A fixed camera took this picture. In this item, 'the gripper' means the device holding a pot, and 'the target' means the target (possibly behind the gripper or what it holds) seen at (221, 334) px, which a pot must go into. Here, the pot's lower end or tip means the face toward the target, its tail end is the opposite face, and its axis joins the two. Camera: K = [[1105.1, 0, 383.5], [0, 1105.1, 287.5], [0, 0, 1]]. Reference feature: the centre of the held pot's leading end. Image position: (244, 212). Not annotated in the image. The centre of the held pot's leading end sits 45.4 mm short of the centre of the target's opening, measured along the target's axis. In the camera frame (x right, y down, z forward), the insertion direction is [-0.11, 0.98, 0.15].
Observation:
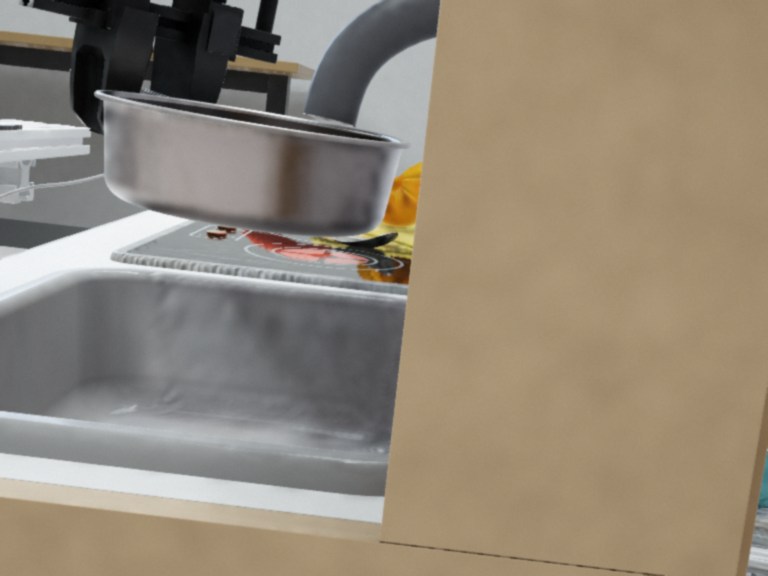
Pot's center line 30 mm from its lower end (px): (257, 116)
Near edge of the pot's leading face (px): (243, 231)
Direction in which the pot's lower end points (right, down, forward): [-0.16, 0.97, 0.18]
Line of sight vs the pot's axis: 83°
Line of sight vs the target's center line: 78°
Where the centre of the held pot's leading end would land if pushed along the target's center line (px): (231, 353)
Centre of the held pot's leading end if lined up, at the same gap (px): (232, 202)
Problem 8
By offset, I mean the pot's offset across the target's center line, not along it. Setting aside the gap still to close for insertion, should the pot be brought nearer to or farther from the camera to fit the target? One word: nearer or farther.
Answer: farther
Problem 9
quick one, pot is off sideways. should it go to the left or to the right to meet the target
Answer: to the left
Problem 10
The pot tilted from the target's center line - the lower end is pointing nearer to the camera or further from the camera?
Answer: Further
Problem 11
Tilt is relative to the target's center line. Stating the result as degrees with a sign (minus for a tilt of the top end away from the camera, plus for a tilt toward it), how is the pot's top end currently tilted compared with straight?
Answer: +2°
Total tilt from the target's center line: 3°
